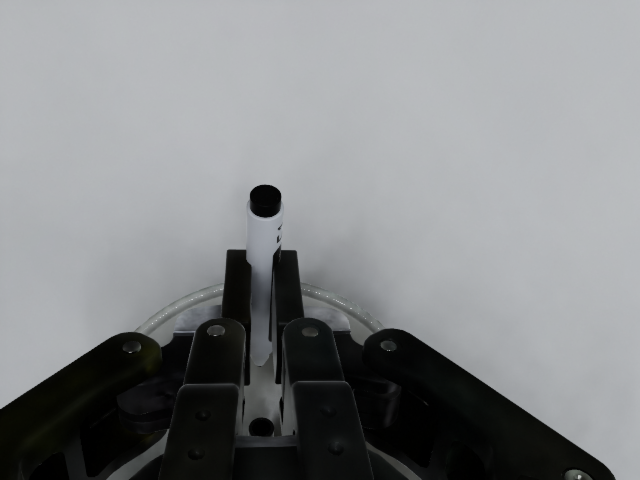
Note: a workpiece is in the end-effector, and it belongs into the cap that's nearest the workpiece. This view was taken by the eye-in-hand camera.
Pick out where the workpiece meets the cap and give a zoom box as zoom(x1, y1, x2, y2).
zoom(190, 280, 360, 450)
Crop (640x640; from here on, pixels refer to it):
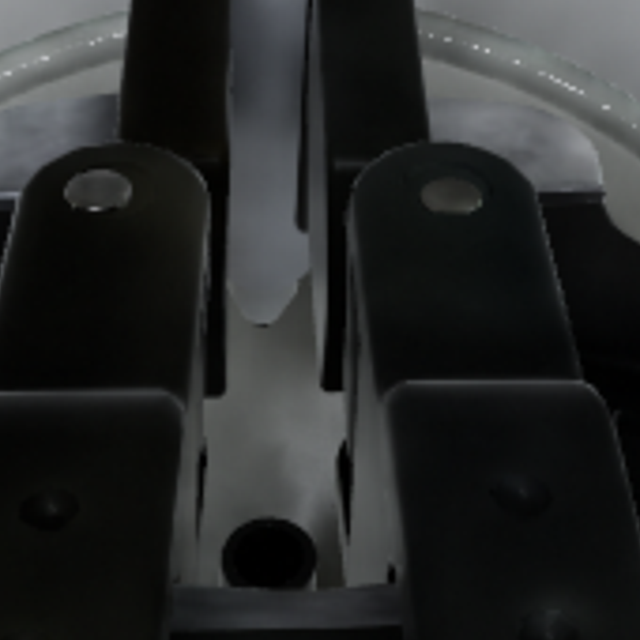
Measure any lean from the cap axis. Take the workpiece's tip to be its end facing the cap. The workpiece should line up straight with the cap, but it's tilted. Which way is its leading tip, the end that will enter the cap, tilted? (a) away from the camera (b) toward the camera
a
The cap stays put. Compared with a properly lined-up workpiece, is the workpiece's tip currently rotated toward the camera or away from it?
The tip is rotated 12° away from the camera.
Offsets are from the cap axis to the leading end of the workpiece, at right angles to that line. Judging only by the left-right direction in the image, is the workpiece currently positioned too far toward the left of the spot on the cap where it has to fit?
Yes
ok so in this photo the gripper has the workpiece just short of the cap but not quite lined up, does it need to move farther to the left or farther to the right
farther to the right
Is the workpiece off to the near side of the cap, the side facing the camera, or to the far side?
far
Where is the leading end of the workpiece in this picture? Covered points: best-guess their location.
(261, 325)
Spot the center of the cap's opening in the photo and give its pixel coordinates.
(269, 556)
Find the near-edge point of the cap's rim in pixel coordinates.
(268, 587)
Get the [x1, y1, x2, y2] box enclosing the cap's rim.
[233, 526, 304, 587]
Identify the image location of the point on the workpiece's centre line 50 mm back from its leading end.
(272, 30)
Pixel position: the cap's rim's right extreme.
(304, 557)
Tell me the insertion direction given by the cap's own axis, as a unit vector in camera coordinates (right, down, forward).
[-0.08, 0.79, 0.61]
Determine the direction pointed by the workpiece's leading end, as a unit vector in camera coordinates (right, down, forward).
[-0.09, 0.64, 0.76]
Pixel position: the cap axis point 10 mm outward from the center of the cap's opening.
(271, 498)
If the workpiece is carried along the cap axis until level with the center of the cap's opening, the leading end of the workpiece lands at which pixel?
(255, 516)
